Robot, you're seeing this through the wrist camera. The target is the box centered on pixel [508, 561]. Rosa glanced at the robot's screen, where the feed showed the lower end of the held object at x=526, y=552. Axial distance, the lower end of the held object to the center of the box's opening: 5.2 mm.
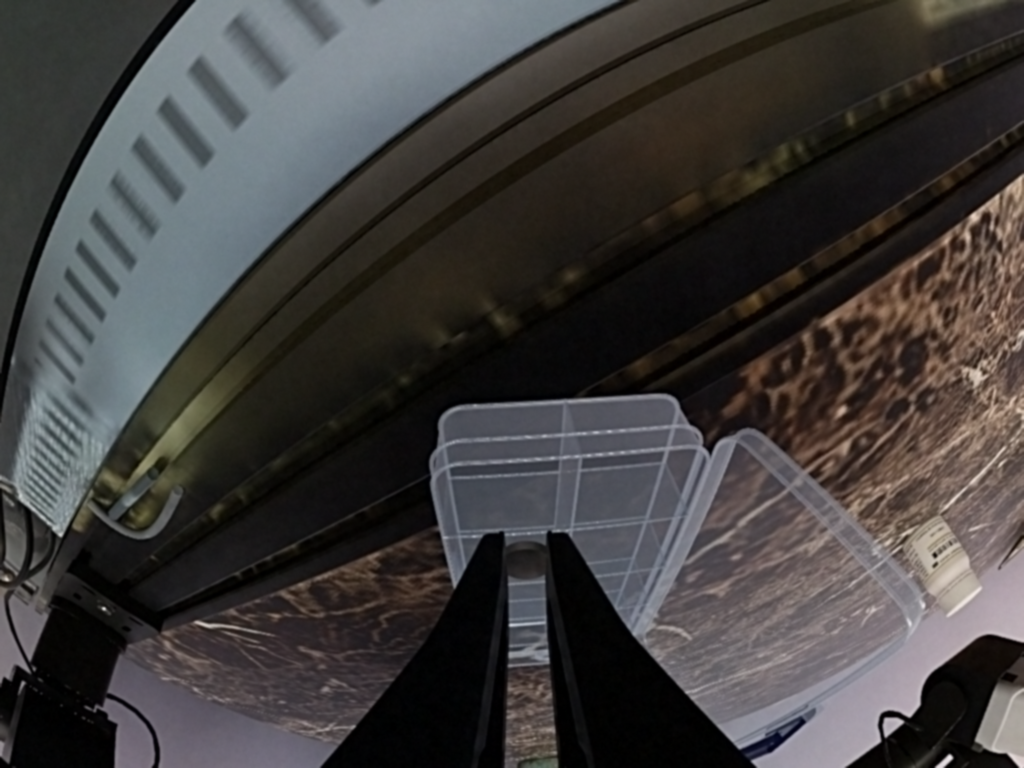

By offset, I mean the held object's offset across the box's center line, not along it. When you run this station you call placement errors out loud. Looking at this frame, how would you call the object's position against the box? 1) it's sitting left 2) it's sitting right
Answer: 2
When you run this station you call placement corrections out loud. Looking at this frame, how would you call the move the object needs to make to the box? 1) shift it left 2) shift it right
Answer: 1
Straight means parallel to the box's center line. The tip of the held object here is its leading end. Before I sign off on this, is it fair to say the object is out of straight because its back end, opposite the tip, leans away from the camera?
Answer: No
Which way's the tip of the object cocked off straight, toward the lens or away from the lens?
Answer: Away
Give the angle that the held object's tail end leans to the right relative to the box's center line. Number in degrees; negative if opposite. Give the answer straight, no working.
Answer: -4
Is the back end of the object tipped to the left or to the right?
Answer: left
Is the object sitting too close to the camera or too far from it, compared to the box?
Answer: Too close
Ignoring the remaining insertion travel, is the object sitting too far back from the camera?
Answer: No.
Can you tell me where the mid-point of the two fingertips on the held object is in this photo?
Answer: x=525, y=550
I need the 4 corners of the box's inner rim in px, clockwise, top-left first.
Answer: x=445, y=538, x=569, y=530, x=562, y=579, x=456, y=586
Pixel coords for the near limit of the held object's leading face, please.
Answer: x=525, y=536
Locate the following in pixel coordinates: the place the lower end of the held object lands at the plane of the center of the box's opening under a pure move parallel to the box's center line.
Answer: x=524, y=534
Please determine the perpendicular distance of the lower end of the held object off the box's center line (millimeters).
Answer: 12.5
